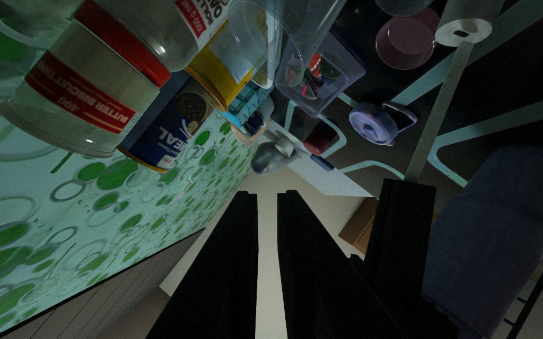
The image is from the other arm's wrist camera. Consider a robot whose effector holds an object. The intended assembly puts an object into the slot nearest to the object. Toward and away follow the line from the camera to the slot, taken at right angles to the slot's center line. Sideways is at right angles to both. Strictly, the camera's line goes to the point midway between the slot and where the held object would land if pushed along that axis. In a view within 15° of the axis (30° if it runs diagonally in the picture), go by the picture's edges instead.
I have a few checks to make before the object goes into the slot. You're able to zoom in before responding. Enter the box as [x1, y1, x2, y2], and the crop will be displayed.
[410, 0, 510, 100]
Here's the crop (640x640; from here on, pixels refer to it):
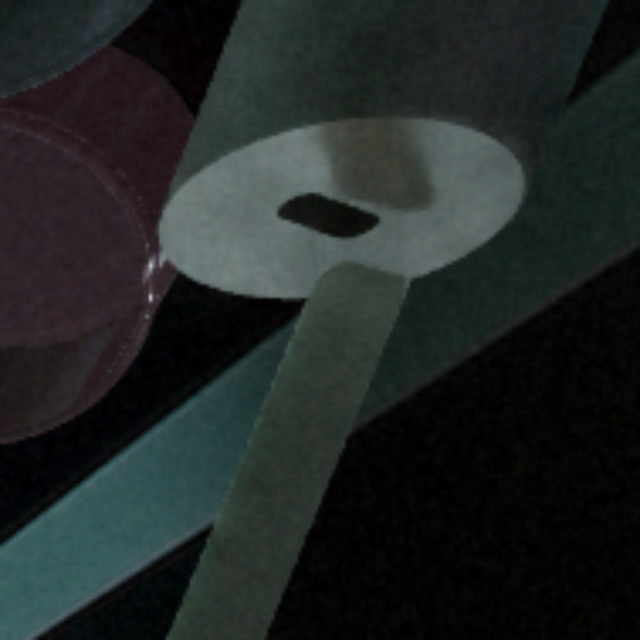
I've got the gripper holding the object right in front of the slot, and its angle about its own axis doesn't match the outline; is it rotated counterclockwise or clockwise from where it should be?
It's rotated 10° counterclockwise from where it should be.
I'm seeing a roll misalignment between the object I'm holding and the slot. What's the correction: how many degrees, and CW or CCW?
10° CW
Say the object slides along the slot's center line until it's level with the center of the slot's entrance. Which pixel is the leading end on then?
(393, 205)
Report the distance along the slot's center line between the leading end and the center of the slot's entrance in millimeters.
7.4 mm
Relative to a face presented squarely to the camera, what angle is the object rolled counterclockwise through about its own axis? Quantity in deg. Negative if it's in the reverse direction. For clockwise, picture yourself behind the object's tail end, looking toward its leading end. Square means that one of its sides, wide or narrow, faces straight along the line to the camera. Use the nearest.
-26
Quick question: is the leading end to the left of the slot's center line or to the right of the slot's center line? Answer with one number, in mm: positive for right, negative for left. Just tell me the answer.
+5.0
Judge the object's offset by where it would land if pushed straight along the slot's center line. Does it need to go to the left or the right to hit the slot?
left
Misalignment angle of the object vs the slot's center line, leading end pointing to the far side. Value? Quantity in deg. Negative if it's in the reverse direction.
+9
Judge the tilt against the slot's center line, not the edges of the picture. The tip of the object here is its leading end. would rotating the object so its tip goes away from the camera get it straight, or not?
no
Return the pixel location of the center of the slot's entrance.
(327, 216)
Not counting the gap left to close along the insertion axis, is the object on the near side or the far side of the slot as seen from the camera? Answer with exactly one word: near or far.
near
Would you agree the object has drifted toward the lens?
Yes
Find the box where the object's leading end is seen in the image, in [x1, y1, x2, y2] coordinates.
[318, 260, 409, 296]
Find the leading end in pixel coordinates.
(363, 278)
